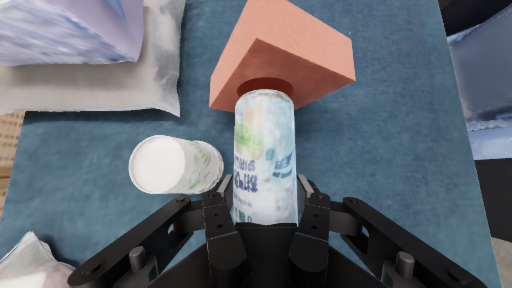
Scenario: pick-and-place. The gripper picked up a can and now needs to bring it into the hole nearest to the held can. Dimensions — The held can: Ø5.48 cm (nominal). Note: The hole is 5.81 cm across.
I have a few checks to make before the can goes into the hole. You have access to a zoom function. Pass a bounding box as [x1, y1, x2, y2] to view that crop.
[140, 0, 410, 270]
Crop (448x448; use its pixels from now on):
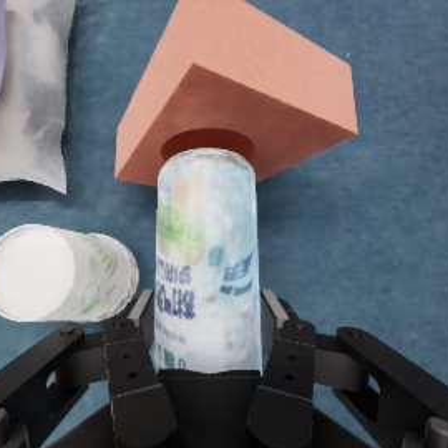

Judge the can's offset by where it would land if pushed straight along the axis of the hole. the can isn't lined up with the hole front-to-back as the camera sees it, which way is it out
forward, toward the camera

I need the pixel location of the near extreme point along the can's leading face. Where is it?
x=205, y=147

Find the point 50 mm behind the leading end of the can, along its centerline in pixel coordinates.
x=206, y=253

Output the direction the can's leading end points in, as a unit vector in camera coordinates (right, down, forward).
[0.00, -0.99, 0.17]

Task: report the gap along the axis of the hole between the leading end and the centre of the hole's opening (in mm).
12.6 mm

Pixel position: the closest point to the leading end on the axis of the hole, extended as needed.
x=207, y=173

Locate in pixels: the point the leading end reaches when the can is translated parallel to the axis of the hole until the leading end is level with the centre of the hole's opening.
x=206, y=147
